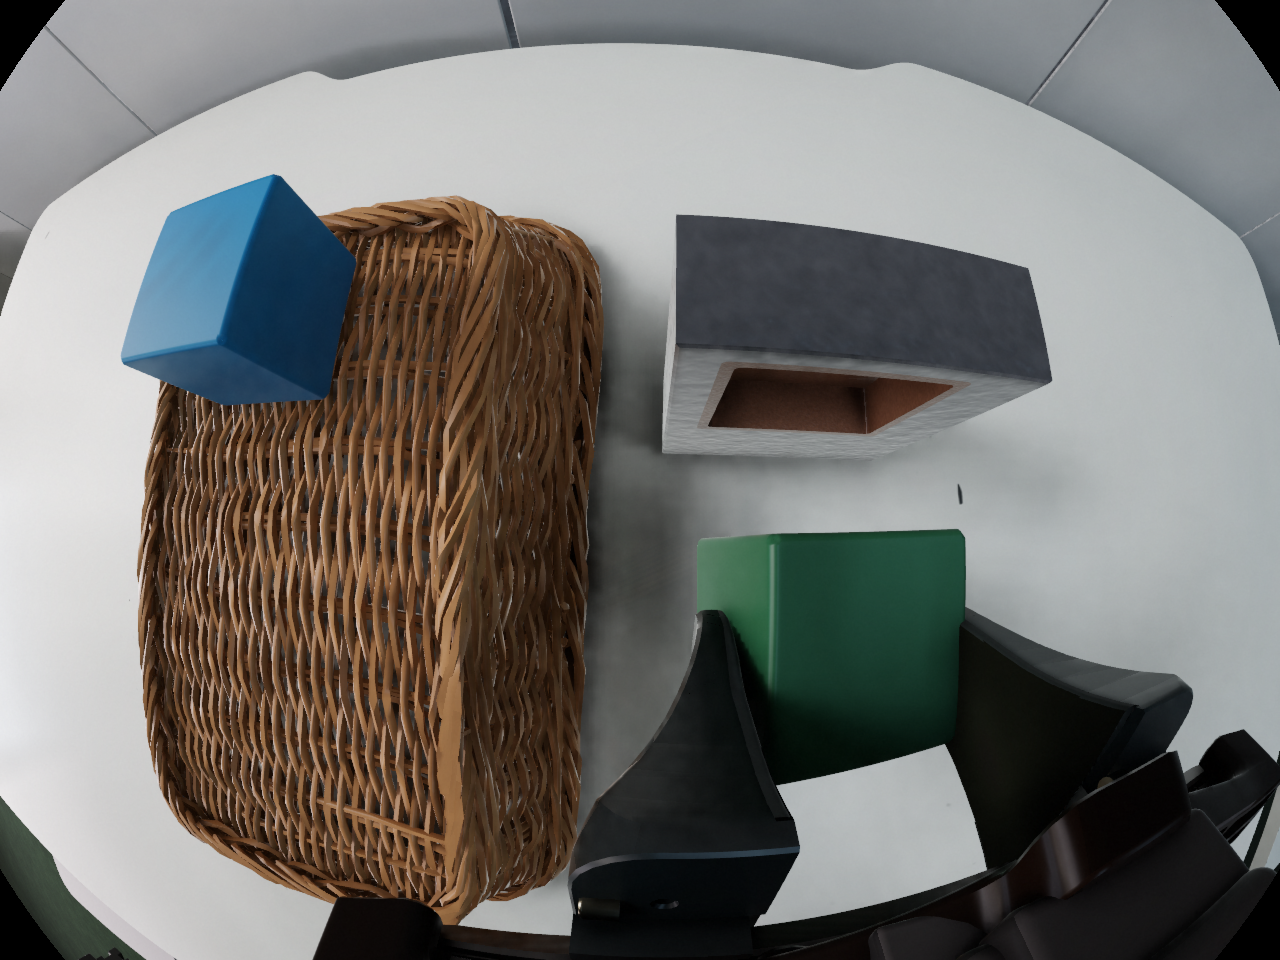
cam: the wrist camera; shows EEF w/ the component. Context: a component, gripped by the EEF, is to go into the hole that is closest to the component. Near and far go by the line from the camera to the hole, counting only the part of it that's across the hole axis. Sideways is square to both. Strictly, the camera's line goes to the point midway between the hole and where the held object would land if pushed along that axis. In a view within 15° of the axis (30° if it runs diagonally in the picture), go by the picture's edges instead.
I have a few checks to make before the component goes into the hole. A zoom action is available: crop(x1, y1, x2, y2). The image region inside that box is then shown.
crop(470, 280, 1090, 900)
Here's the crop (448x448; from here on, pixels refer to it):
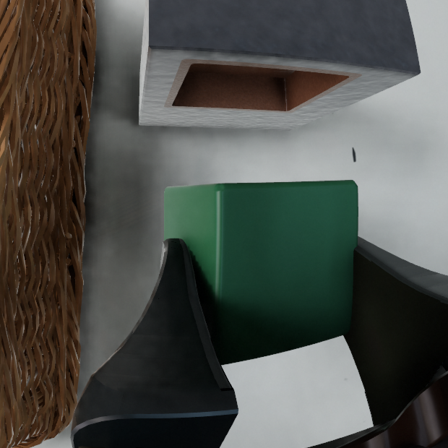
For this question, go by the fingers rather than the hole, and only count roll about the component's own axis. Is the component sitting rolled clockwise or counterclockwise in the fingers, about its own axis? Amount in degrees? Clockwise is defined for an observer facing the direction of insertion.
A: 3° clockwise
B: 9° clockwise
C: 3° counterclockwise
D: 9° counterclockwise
B
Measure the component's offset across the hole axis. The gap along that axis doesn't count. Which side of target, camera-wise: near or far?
Near.
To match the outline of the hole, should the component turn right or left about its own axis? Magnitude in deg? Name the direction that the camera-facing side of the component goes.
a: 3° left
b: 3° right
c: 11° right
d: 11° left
d
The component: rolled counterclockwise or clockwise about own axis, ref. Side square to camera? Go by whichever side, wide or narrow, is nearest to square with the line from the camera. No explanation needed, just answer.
Clockwise
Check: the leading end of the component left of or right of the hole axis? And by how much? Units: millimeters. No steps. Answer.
0 mm
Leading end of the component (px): (254, 184)
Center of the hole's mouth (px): (251, 92)
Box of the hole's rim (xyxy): [171, 63, 351, 111]
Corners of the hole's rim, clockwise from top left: (191, 63), (351, 76), (287, 111), (171, 106)
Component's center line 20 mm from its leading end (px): (254, 244)
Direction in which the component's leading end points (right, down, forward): [0.00, -0.99, 0.13]
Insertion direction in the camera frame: [0.03, -0.99, 0.13]
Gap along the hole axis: 33 mm
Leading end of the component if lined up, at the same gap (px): (252, 184)
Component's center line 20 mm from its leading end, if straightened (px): (252, 244)
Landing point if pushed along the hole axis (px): (252, 88)
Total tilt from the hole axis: 2°
